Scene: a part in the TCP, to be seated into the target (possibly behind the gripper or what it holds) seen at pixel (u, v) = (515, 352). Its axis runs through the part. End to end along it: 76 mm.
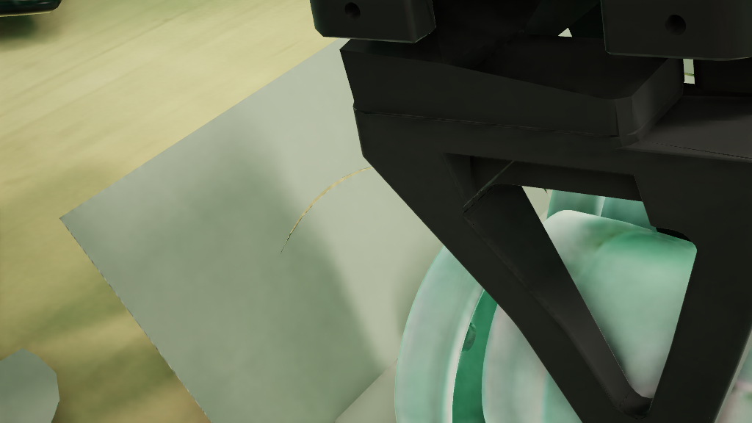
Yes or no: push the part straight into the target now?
No. Move the part 6.1 mm down in the image and 2.2 mm toward the camera. Then slide it straight in.
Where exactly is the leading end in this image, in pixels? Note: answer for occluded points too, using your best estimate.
[540, 327]
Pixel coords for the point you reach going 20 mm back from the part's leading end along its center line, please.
[637, 357]
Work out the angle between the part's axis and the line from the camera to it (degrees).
69°
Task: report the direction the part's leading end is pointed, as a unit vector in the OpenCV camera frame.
[-0.83, -0.24, 0.50]
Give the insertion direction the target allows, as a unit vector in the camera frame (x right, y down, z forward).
[-0.83, -0.23, 0.50]
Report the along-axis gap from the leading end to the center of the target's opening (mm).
2.6 mm
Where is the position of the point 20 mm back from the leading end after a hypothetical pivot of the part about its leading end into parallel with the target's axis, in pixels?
[637, 357]
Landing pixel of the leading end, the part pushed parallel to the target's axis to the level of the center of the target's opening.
[529, 323]
